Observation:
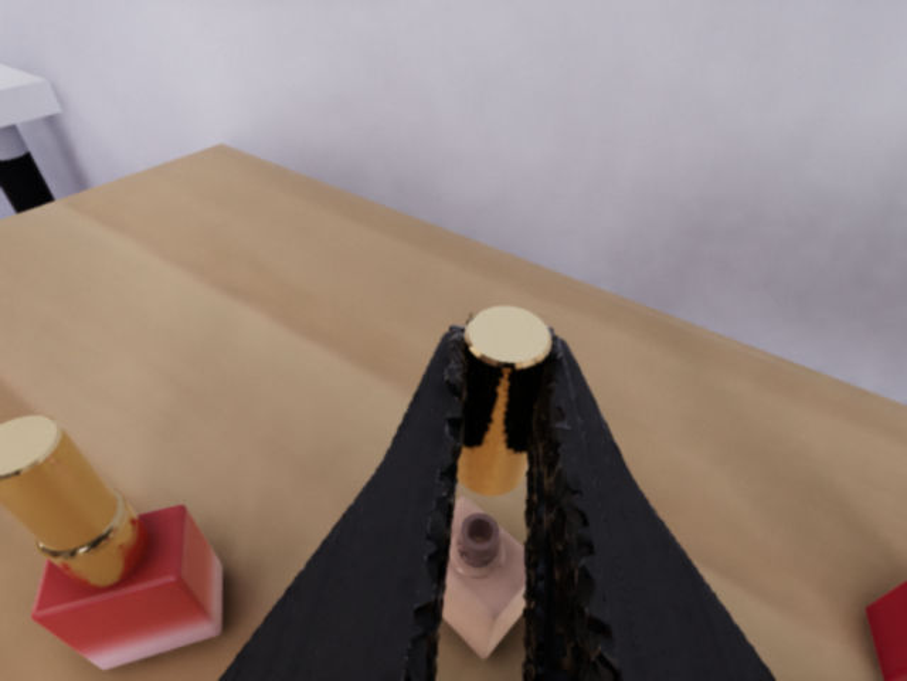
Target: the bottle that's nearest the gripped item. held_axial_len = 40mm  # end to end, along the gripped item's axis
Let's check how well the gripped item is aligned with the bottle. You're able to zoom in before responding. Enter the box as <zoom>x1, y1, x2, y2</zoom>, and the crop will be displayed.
<zoom>300, 320, 620, 640</zoom>
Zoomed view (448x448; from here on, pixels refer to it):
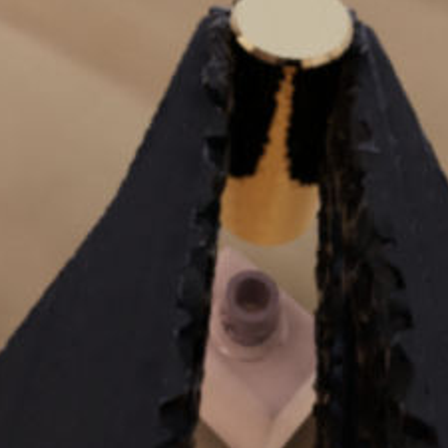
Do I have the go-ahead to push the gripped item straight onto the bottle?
Not yet. Swing the gripped item's rear end 4 degrees away from the viewer, pivoting on its bottom. Then guide it straight on.
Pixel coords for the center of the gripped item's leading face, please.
(265, 198)
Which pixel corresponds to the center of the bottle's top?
(252, 295)
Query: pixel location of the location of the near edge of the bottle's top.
(248, 322)
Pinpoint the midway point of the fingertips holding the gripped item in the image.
(282, 39)
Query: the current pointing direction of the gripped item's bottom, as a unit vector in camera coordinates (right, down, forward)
[-0.03, 0.70, 0.71]
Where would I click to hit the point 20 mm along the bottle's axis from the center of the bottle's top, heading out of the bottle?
(261, 235)
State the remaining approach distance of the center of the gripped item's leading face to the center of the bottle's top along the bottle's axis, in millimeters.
29.1 mm
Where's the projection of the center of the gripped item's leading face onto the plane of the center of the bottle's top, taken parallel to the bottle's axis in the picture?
(252, 290)
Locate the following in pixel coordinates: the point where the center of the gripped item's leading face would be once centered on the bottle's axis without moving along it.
(265, 202)
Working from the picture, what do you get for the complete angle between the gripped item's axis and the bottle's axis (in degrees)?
4
